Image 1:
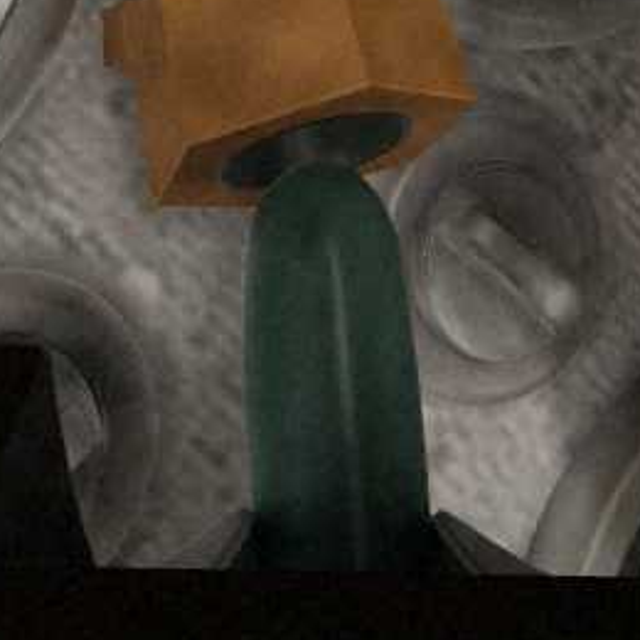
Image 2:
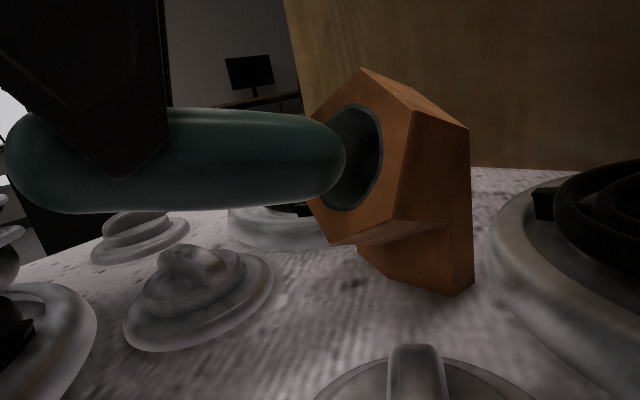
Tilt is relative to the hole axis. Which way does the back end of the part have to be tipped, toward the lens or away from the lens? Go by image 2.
Toward the lens

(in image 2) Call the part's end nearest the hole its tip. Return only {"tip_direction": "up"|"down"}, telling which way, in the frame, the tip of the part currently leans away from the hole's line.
{"tip_direction": "up"}

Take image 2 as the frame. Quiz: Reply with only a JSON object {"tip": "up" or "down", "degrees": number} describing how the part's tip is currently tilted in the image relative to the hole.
{"tip": "up", "degrees": 9}
